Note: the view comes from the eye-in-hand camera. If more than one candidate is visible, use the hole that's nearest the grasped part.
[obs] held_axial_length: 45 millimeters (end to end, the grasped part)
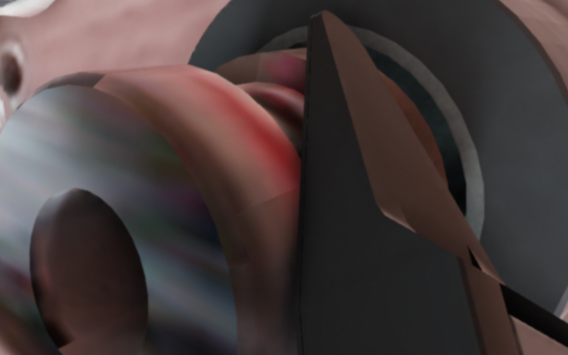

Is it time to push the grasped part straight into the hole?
Yes. It's lined up and straight, so slide it straight in.

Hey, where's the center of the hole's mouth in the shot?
(333, 171)

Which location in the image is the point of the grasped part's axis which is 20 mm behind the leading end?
(238, 196)

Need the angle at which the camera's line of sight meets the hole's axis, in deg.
29.4

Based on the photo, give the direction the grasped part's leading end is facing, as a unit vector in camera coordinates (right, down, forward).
[0.65, 0.00, 0.76]

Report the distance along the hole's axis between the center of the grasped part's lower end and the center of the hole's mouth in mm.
2 mm

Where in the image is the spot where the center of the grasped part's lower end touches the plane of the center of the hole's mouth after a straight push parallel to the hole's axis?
(332, 174)
